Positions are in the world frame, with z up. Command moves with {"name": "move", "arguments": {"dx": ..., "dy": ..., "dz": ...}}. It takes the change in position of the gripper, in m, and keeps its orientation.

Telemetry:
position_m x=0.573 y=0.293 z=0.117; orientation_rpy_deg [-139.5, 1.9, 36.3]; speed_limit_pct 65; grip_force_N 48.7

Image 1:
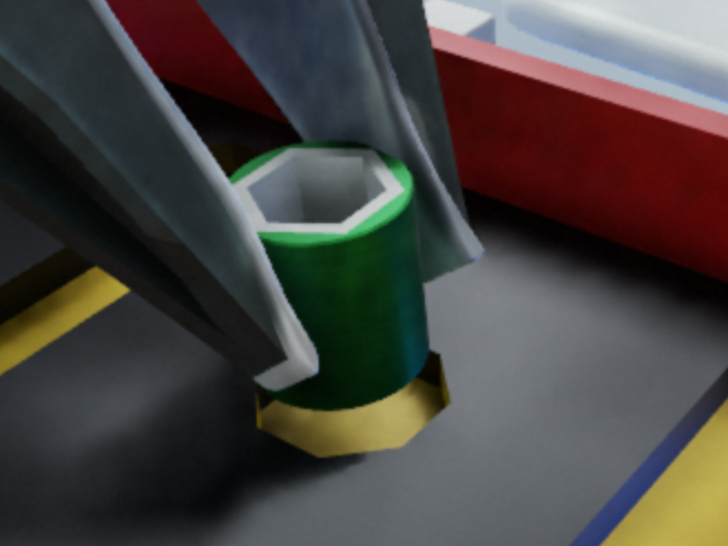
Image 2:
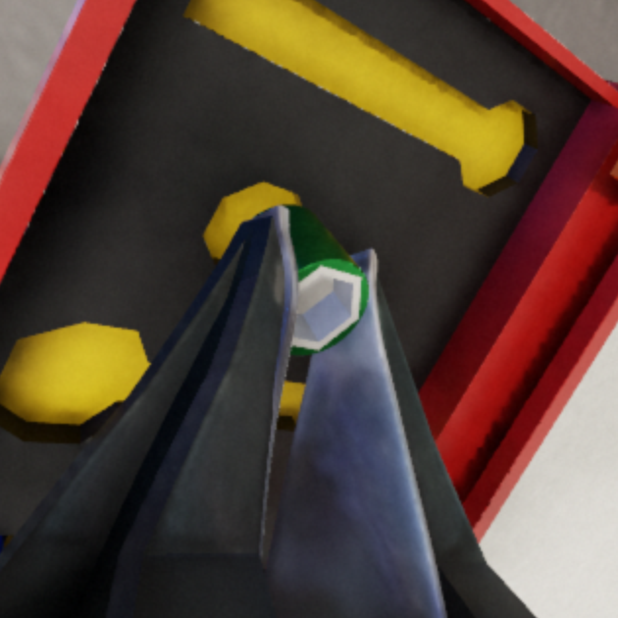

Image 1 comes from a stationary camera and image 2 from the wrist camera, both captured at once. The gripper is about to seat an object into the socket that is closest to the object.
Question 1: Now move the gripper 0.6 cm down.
{"name": "move", "arguments": {"dx": 0.000, "dy": 0.000, "dz": -0.006}}
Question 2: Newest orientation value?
[-139.5, 1.9, 36.3]
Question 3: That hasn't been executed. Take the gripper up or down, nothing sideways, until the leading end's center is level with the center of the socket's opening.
{"name": "move", "arguments": {"dx": 0.000, "dy": 0.000, "dz": -0.008}}
